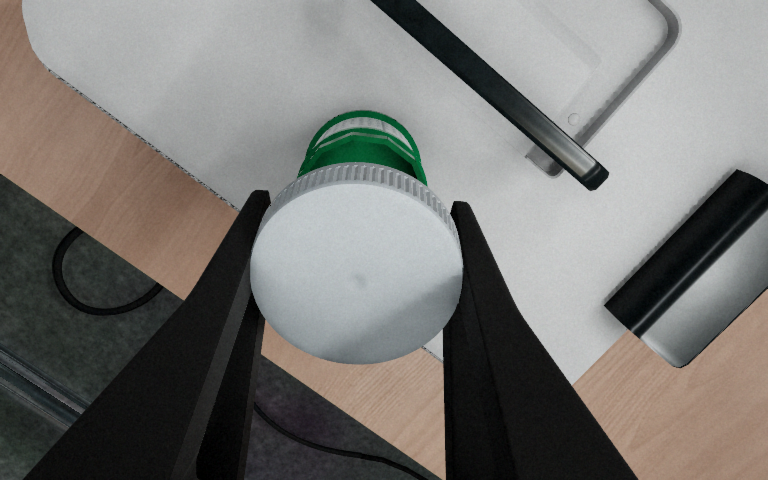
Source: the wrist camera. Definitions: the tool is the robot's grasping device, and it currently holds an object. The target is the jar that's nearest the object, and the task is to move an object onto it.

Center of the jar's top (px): (361, 202)
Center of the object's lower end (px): (358, 257)
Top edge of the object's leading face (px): (355, 162)
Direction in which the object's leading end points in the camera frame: [0.01, -0.48, 0.88]
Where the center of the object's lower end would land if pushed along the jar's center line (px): (360, 211)
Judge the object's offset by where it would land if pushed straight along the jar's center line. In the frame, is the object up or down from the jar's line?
It's down from the line in the frame.
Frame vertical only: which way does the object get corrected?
Toward the top
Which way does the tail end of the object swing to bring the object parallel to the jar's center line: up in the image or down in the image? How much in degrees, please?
12° up
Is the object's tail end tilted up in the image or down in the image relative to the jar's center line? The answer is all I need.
Down
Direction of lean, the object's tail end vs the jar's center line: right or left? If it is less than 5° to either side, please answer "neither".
neither
